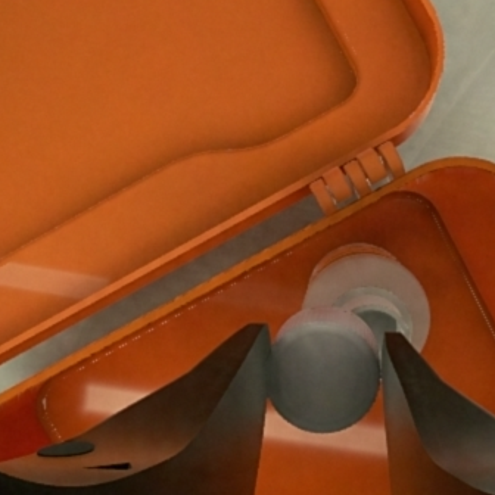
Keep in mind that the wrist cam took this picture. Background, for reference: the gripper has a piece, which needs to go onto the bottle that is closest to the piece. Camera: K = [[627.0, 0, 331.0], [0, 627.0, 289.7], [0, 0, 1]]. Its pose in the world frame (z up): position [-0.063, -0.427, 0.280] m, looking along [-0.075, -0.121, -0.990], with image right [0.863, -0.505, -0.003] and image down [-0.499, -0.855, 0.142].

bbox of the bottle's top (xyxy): [332, 304, 410, 380]
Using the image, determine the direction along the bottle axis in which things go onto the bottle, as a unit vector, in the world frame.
[0.00, 0.00, -1.00]
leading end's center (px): (325, 358)
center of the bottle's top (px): (371, 343)
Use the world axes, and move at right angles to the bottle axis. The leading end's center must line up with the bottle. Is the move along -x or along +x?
+x
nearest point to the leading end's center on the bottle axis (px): (376, 359)
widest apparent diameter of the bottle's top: 79 px
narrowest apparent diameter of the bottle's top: 76 px
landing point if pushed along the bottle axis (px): (326, 342)
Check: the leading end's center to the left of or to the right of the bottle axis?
left
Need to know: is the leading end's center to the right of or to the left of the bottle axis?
left
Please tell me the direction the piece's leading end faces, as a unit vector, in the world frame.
[0.02, -0.02, -1.00]
